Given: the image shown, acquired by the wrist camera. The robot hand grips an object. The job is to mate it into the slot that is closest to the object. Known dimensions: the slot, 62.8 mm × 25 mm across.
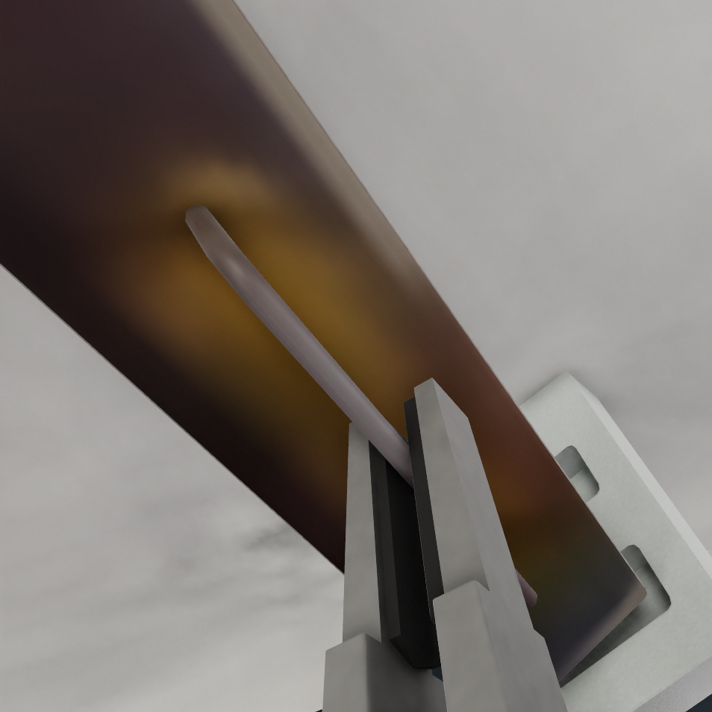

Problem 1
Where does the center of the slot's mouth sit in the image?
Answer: (580, 626)
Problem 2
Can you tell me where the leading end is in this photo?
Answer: (566, 639)
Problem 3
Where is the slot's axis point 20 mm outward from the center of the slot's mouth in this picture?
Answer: (549, 613)
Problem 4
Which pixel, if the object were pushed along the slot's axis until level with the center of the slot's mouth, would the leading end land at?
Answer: (583, 646)
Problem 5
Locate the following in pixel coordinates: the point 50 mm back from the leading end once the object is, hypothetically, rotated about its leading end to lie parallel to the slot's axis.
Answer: (472, 604)
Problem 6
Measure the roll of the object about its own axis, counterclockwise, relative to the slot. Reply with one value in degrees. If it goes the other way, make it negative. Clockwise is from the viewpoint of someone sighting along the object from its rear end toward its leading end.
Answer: 16
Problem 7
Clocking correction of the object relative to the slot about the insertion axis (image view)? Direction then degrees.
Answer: CW 16 deg
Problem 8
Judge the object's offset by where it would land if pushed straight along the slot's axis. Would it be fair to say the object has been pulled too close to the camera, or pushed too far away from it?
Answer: pulled
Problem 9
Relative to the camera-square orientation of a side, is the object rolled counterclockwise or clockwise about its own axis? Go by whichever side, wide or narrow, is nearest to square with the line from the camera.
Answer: clockwise
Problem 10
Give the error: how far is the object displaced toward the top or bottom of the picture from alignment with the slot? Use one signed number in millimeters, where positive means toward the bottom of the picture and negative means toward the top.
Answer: +5.3 mm
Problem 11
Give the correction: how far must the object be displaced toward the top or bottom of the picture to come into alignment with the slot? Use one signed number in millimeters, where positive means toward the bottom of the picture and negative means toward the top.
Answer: -5.3 mm
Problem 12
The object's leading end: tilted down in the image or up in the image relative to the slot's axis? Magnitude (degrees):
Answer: down, 17°
